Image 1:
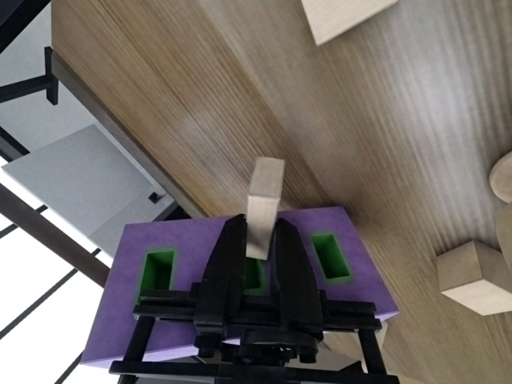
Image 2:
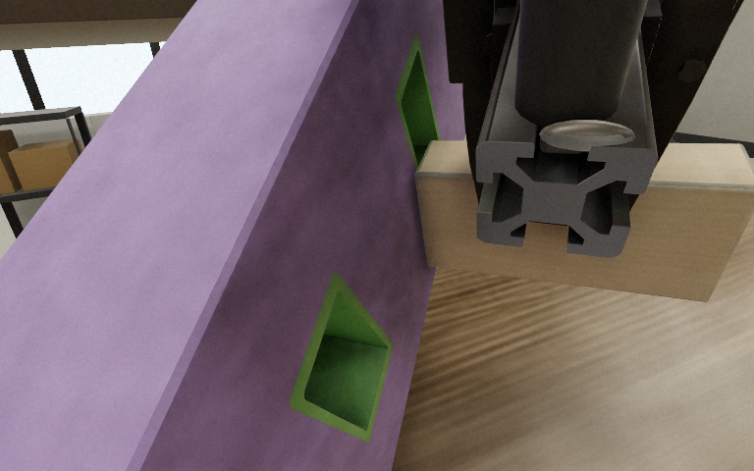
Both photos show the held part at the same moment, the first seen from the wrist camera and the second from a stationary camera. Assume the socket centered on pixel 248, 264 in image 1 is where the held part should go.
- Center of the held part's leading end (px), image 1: (259, 239)
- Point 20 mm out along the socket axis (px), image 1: (248, 249)
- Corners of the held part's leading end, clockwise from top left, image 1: (252, 221), (272, 224), (267, 261), (244, 257)
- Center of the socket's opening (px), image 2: (423, 128)
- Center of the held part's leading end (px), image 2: (428, 205)
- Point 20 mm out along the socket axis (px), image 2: (514, 128)
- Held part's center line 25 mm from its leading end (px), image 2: (534, 212)
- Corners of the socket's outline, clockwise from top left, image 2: (418, 47), (439, 146), (426, 196), (400, 103)
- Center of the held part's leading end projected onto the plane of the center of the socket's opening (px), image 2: (426, 205)
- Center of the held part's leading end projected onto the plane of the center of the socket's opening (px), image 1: (259, 239)

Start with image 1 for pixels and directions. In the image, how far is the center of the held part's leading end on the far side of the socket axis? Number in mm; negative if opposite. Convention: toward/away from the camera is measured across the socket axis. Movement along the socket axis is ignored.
+18

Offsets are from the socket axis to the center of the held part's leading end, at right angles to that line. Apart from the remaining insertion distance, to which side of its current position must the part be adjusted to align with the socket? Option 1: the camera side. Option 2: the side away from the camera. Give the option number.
1

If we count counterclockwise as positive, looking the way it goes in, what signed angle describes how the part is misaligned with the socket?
-17.3°

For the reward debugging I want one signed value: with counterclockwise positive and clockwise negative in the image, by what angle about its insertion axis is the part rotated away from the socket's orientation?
-17.3°

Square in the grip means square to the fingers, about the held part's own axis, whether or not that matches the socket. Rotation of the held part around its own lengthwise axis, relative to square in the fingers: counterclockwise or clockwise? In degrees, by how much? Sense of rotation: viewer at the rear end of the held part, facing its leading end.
6.9 deg clockwise

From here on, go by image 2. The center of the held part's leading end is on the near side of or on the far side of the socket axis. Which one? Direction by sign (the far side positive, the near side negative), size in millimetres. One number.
+7
